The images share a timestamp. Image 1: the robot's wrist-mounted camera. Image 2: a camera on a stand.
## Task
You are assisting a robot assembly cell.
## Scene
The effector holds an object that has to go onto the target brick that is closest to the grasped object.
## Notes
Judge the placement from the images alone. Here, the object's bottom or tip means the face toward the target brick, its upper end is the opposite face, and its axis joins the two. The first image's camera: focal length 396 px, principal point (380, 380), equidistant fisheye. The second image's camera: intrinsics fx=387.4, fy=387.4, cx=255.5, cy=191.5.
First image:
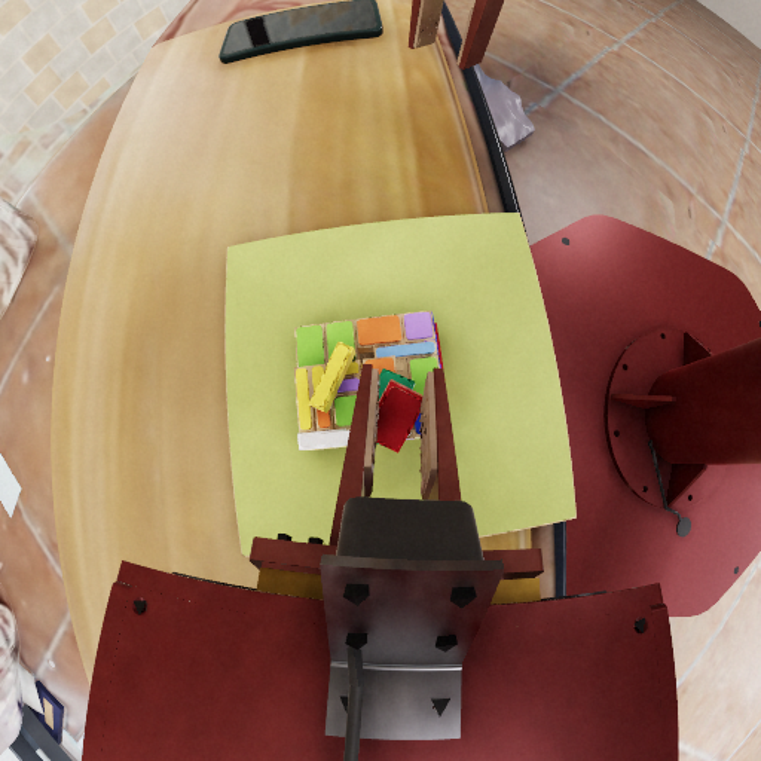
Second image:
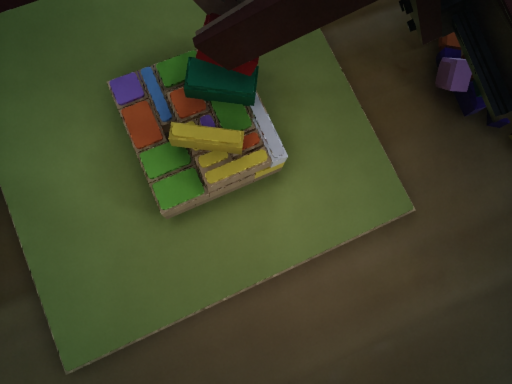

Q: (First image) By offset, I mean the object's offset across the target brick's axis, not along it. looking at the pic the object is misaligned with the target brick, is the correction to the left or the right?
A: to the left

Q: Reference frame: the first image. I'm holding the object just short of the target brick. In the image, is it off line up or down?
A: down

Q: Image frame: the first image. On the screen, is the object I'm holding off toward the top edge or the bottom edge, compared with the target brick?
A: bottom

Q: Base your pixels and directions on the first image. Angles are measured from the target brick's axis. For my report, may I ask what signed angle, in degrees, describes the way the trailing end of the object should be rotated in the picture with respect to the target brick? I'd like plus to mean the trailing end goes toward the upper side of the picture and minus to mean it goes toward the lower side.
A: +15°

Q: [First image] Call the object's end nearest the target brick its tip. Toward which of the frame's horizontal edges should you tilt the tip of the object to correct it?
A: Toward the bottom edge

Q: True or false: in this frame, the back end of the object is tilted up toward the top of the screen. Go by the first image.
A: False

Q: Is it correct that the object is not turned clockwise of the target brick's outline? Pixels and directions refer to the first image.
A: No

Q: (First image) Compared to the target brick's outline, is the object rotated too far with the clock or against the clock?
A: with
